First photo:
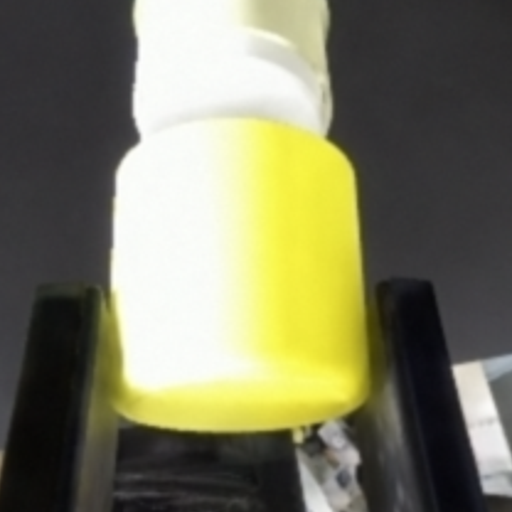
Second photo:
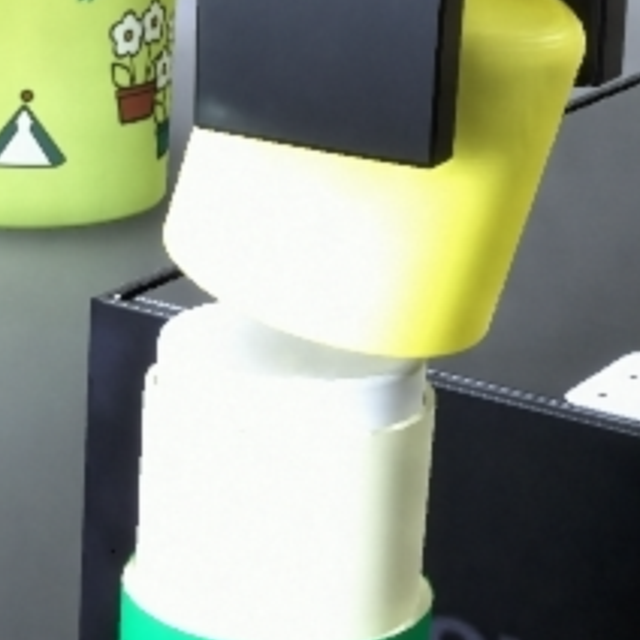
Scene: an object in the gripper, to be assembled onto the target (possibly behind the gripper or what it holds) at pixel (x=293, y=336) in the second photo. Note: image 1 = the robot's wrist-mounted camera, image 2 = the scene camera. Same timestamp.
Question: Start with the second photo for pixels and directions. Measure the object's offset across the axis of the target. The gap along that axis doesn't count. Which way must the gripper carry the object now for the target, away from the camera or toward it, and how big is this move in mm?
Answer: Away from the camera, 0.8 mm.
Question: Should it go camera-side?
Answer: No.
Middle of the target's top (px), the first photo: (234, 139)
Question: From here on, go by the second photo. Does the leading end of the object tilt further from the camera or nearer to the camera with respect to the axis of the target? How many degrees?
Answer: 5.4 degrees further
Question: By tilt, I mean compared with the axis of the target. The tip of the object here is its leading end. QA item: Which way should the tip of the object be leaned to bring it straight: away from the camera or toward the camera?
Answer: The tip should be leaned 5.4° toward the camera.
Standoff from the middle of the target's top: 6.3 mm
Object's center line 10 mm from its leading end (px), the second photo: (357, 177)
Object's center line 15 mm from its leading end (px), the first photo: (238, 295)
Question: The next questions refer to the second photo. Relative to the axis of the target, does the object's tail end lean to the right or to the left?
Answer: Right
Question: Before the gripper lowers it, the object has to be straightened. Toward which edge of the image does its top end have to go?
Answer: Left
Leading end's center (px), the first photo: (237, 188)
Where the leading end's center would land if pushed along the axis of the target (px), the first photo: (236, 155)
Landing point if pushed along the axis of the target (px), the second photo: (321, 341)
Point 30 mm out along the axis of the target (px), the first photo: (237, 328)
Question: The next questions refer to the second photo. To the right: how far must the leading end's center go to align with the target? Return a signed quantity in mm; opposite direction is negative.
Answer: -2.6
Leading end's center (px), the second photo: (326, 275)
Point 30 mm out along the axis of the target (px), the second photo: (314, 17)
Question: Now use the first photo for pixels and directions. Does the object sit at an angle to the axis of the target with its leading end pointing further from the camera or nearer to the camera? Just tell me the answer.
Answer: Nearer
